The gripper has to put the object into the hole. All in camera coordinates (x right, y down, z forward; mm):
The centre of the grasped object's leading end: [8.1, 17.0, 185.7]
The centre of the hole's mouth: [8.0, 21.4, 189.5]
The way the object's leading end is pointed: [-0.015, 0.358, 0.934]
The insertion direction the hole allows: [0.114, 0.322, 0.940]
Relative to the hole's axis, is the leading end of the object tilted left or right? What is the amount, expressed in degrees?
left, 7°

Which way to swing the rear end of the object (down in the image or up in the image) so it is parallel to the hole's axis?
down

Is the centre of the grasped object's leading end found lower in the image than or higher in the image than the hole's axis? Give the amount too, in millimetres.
higher, 3.0 mm

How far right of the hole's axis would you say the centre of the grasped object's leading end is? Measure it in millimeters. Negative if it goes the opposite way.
0.6
